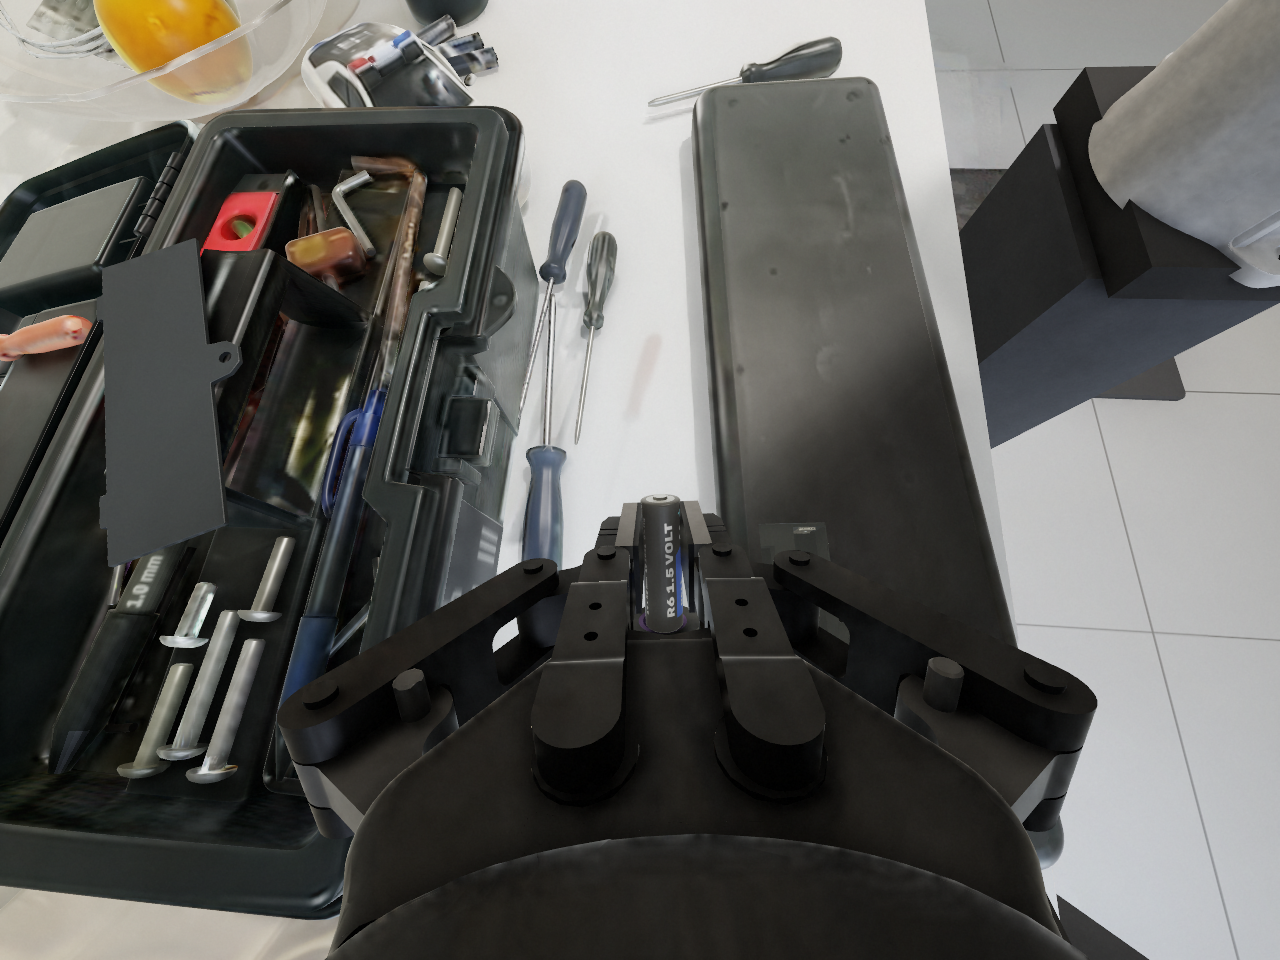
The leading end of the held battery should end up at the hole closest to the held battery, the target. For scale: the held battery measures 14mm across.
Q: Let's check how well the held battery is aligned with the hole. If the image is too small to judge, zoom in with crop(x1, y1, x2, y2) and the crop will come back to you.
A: crop(560, 480, 750, 670)
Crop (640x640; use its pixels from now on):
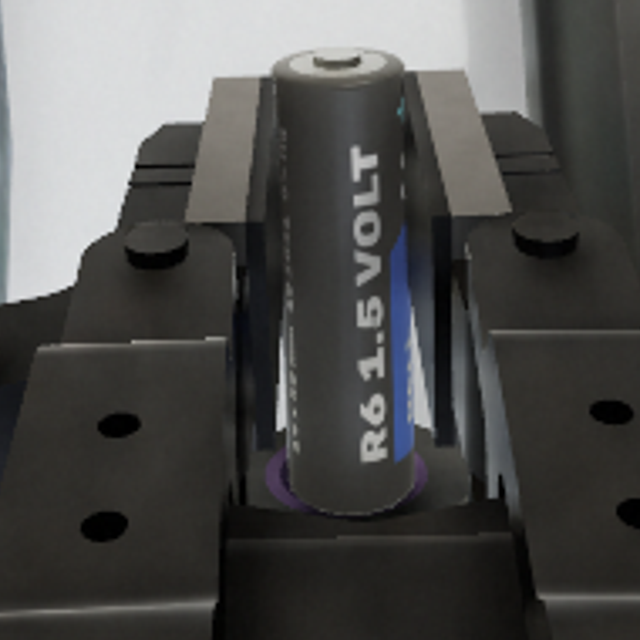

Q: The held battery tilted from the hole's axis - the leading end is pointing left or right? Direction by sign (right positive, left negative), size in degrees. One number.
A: 0

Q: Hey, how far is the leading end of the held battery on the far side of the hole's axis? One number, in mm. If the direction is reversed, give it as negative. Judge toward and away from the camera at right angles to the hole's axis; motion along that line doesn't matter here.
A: -3.9

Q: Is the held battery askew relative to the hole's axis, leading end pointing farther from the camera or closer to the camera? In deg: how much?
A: 0 degrees

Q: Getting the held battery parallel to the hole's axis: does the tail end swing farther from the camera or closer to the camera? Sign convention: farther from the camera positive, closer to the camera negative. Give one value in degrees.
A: 0

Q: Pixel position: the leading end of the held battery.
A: [352, 482]

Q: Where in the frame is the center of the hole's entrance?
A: [345, 472]

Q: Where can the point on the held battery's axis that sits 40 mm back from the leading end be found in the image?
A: [340, 139]

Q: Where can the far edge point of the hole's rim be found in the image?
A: [344, 438]

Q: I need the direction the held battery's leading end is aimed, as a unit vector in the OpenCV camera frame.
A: [0.04, 0.97, 0.23]

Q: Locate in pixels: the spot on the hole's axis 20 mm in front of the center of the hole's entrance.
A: [341, 309]

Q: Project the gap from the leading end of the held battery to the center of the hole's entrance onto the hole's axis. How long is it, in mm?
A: 1.0 mm

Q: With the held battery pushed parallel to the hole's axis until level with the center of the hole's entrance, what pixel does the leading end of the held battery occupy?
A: [352, 491]

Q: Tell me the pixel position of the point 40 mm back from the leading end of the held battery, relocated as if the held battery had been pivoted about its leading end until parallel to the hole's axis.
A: [343, 139]

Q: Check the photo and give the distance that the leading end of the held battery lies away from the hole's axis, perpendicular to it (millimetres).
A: 4.0 mm
